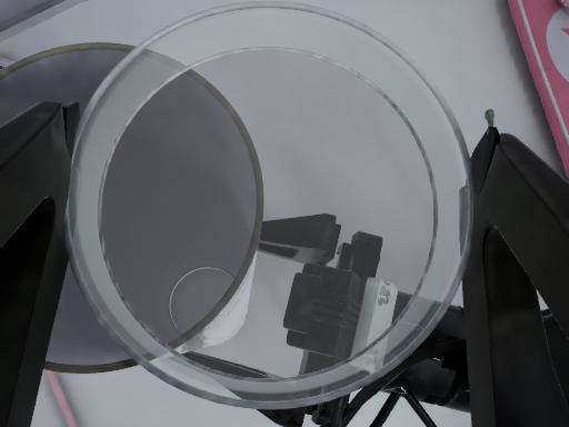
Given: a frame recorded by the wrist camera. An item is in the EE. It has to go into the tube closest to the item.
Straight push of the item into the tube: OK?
Not yet. Swing the item's back end 2° up in the image, pivoting on its leading end. Move the item 33 mm left and 3 mm up in the image. Then guide it straight in.

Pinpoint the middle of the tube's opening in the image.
(94,198)

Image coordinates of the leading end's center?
(269,207)

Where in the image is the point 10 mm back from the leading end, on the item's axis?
(271,197)

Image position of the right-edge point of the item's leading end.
(437,209)

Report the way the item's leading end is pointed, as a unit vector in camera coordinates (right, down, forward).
[-0.05, 0.16, 0.99]

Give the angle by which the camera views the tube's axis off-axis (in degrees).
19

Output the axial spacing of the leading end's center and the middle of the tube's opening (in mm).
8

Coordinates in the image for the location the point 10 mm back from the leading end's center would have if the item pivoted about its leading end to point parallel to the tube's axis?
(272,194)

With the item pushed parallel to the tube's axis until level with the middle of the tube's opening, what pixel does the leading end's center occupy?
(268,216)

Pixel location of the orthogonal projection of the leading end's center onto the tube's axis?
(82,187)
